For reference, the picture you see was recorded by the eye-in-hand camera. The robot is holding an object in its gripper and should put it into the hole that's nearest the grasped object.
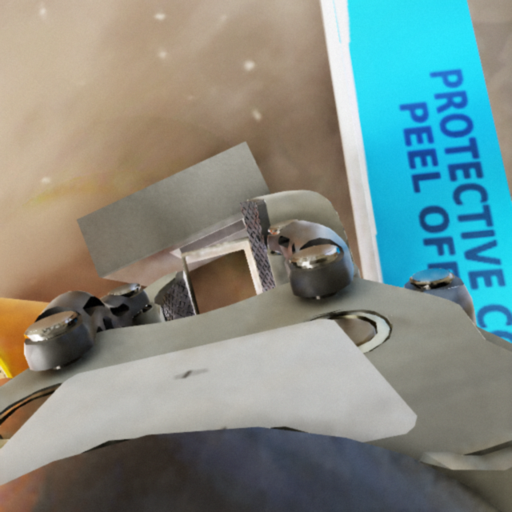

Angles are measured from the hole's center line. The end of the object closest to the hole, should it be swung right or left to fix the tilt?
It should be swung left.
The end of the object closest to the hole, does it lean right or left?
It leans right.
